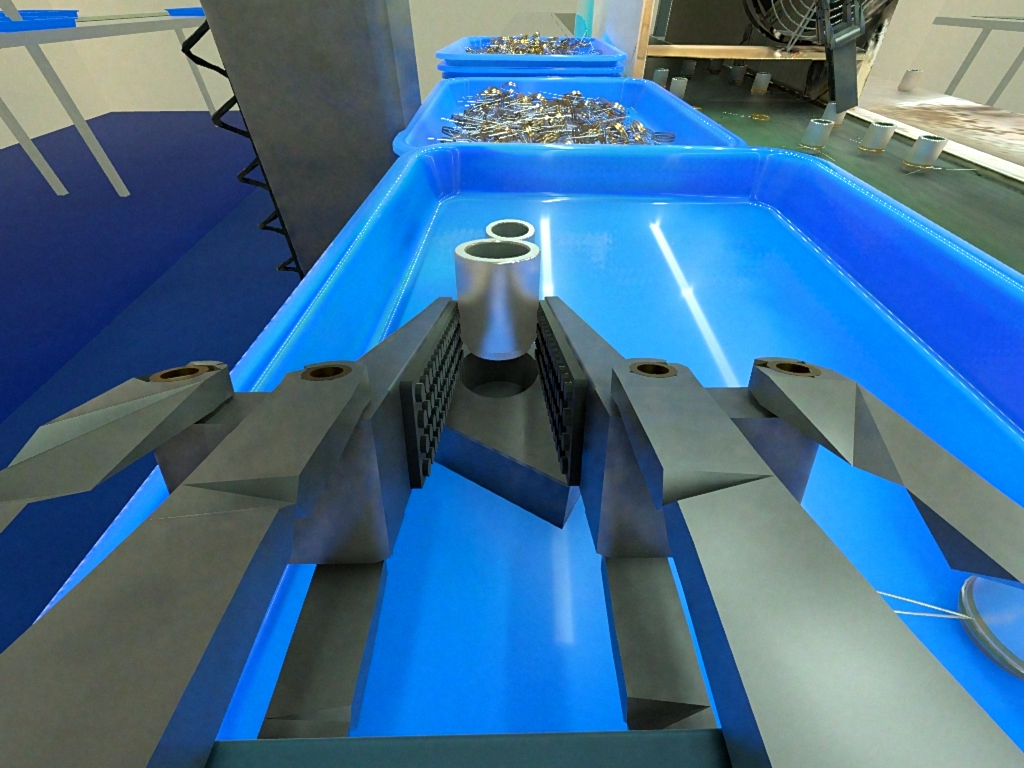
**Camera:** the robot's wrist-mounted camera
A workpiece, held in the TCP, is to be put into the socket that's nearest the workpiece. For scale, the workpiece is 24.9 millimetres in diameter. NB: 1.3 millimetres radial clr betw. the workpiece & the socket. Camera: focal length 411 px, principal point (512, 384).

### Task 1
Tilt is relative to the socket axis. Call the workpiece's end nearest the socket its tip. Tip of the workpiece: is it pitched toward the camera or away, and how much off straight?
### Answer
Toward, 10.4°
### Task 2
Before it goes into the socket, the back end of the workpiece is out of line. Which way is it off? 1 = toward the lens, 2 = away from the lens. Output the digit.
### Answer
2
